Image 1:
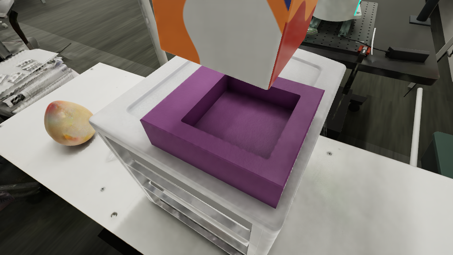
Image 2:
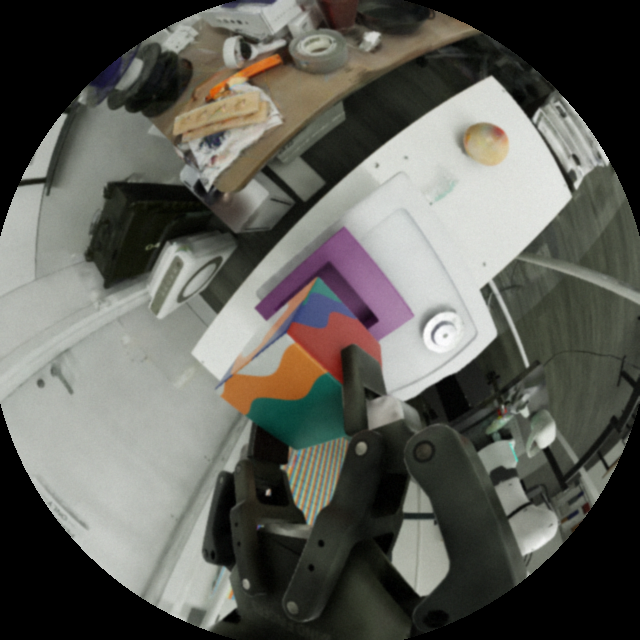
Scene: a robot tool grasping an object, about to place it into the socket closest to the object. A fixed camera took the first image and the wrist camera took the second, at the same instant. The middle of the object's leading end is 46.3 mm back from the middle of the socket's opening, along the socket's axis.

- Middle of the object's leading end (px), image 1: [238, 44]
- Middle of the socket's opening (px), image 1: [243, 107]
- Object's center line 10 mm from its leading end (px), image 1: [240, 25]
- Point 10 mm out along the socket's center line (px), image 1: [243, 96]
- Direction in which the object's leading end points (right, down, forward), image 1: [-0.06, 0.66, 0.75]
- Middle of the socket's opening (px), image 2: [325, 314]
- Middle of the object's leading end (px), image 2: [316, 337]
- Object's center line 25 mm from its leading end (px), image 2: [307, 363]
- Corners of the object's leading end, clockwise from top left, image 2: [256, 329], [318, 275], [381, 345], [315, 383]
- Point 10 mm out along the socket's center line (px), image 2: [323, 319]
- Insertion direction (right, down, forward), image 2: [0.15, -0.41, 0.90]
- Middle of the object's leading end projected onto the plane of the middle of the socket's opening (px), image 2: [326, 309]
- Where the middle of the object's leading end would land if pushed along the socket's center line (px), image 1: [237, 108]

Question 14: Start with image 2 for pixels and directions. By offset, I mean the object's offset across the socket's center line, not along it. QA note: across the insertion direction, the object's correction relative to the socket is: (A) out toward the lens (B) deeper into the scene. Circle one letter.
B

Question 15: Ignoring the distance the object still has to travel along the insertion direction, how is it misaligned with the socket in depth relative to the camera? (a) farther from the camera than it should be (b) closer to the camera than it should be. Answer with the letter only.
b

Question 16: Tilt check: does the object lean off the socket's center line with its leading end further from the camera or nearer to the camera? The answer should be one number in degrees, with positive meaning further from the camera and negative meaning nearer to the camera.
-5.4

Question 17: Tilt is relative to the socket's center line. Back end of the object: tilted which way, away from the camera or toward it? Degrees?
Away from the camera, 5.4°
